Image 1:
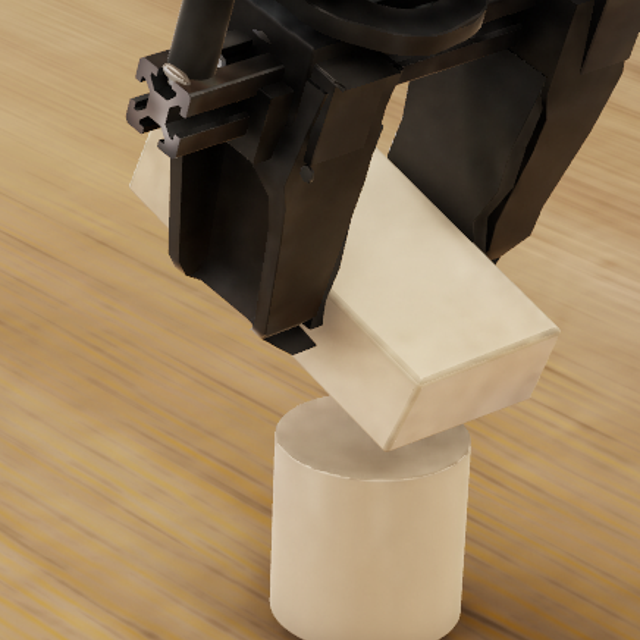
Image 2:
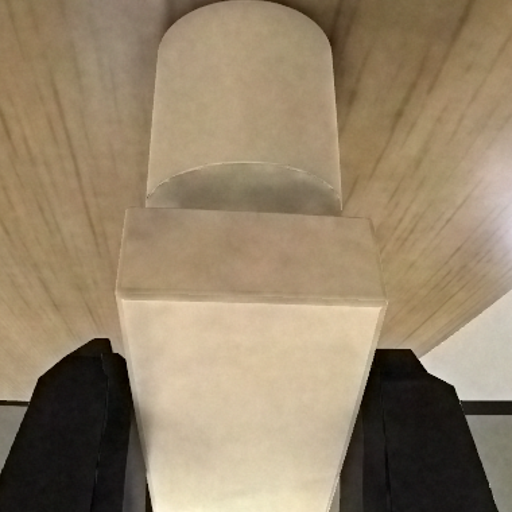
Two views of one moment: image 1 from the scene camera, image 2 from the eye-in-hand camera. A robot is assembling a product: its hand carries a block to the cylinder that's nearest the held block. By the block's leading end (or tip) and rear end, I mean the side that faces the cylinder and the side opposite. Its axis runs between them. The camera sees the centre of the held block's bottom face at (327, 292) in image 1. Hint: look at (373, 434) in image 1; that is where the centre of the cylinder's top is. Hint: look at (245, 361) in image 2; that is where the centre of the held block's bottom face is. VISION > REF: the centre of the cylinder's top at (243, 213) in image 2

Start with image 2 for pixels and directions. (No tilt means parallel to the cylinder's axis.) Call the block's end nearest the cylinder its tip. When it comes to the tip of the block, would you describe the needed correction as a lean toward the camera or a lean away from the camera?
Toward

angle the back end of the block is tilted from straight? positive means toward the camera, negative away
+23°

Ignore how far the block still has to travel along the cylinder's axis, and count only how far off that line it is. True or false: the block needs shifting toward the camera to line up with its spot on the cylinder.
True

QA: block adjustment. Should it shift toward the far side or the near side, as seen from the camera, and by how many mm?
Near side, 10 mm
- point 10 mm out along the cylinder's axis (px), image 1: (375, 374)
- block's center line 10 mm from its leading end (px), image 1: (348, 243)
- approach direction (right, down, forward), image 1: [0.01, 0.88, 0.47]
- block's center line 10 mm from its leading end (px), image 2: (244, 416)
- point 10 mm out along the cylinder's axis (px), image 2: (243, 276)
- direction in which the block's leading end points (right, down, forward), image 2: [0.03, -0.79, 0.62]
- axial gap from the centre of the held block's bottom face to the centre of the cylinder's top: 20 mm
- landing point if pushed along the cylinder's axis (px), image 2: (245, 241)
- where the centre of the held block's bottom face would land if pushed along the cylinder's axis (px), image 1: (323, 413)

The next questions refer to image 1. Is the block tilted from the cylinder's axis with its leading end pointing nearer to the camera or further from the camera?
further

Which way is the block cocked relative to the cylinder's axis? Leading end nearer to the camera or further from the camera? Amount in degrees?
16° further
